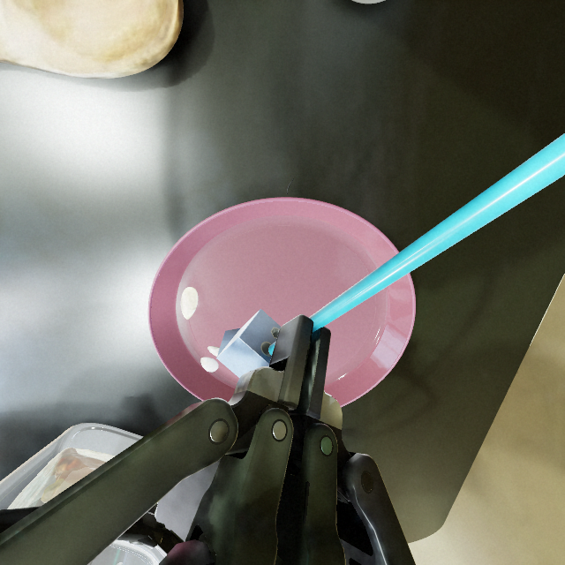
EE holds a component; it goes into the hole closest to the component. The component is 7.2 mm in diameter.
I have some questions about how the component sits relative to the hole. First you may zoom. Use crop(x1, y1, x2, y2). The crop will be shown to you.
crop(220, 290, 320, 390)
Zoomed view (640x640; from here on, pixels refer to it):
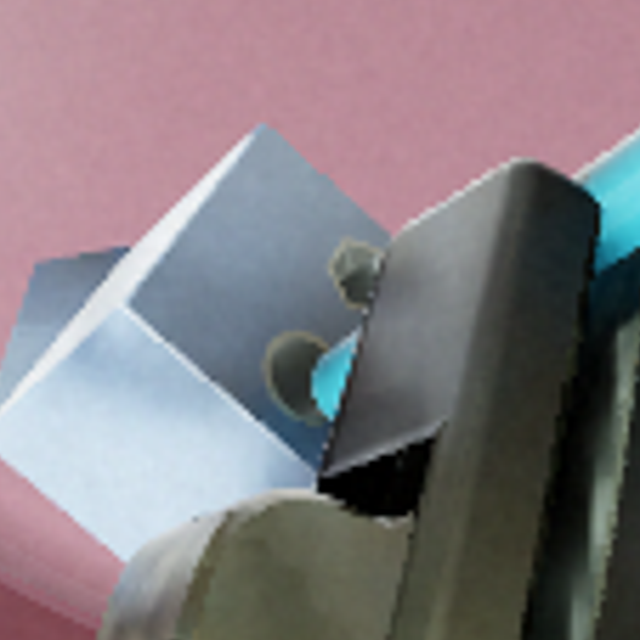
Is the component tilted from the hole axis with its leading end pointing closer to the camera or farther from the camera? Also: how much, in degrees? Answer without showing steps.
farther, 4°
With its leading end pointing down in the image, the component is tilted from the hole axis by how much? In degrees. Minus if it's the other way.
-1
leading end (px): (341, 390)
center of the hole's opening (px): (305, 376)
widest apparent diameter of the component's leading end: 79 px
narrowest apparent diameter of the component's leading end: 63 px
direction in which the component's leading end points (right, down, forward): [-0.53, 0.55, 0.65]
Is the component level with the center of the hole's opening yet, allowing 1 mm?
no
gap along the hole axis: 3.7 mm
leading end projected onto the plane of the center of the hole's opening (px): (320, 405)
